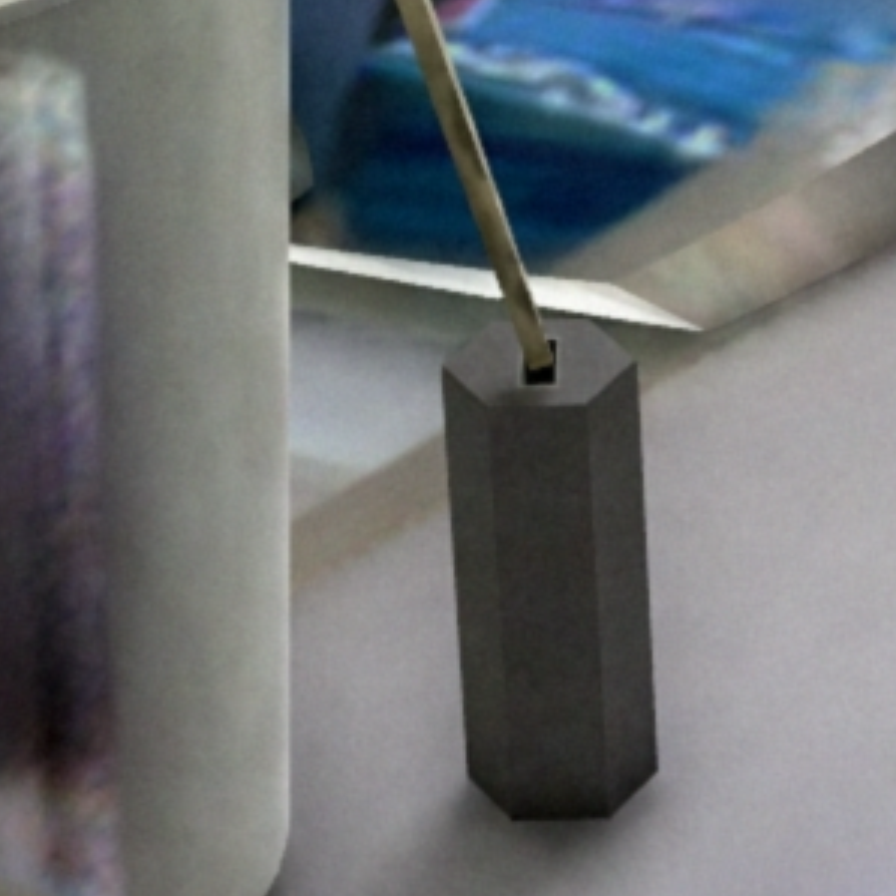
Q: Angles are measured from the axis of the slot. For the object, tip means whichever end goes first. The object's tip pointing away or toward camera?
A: away

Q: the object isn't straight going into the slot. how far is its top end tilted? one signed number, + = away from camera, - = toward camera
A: -7°

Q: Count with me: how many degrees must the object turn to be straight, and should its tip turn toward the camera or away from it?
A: 7 degrees, toward the camera.

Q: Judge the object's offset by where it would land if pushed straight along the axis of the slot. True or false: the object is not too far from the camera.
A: True

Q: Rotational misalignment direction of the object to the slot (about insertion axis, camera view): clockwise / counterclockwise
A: counterclockwise

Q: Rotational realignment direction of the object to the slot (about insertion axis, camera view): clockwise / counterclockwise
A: clockwise

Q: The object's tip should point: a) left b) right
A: a

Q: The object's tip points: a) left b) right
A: b

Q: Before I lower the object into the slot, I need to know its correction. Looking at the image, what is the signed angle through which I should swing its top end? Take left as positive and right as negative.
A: -13°
